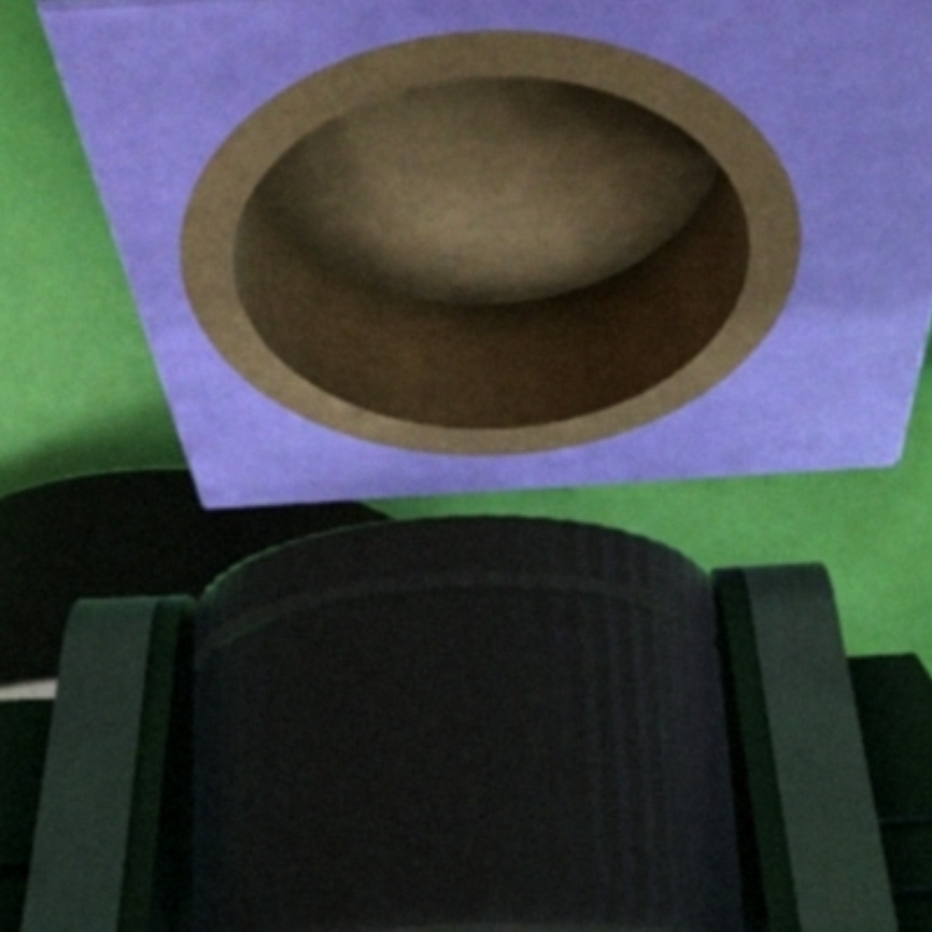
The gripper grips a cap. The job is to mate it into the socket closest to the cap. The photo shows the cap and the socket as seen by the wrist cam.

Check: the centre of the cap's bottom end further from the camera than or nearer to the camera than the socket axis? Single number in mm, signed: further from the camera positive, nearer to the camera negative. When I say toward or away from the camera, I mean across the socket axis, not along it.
-0.2
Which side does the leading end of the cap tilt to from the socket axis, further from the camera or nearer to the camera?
nearer
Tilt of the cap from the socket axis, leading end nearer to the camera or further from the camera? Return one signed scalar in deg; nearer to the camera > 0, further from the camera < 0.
12
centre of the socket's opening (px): [493, 274]
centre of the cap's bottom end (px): [457, 603]
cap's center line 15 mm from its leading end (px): [466, 840]
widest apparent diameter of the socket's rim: 517 px
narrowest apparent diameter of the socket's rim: 351 px
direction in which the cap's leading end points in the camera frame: [-0.05, -0.90, 0.42]
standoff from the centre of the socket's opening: 28.3 mm
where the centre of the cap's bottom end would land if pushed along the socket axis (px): [448, 273]
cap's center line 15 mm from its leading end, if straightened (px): [464, 823]
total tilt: 12°
